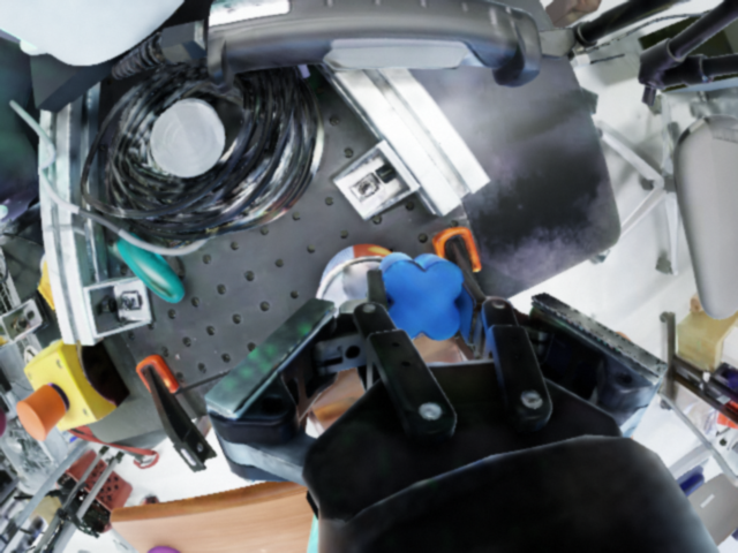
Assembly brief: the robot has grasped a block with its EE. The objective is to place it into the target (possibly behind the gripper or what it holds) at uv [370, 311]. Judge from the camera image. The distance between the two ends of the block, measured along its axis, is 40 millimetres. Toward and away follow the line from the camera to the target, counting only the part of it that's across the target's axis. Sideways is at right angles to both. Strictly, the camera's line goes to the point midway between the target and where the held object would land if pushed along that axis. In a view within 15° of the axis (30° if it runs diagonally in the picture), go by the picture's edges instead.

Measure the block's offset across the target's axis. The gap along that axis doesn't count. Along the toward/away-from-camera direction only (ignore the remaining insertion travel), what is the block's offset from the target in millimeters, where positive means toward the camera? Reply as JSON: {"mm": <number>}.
{"mm": 6}
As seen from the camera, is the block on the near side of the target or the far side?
near
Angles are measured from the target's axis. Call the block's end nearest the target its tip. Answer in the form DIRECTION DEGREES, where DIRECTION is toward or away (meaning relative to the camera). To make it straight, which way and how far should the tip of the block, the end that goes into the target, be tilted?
toward 5.4
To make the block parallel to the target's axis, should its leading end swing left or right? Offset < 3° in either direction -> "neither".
neither
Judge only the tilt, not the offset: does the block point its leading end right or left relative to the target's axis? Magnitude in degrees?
Right, 1.3°
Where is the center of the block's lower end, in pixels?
(411, 286)
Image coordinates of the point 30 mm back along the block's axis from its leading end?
(420, 297)
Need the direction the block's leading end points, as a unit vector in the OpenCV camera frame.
[-0.01, -0.15, 0.99]
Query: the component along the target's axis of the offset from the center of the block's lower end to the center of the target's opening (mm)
7 mm
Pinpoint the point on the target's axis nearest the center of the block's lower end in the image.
(371, 315)
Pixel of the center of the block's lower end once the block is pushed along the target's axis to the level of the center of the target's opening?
(409, 282)
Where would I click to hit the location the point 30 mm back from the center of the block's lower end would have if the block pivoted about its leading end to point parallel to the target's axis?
(423, 301)
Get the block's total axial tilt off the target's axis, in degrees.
5.5°
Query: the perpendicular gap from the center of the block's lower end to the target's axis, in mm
28 mm
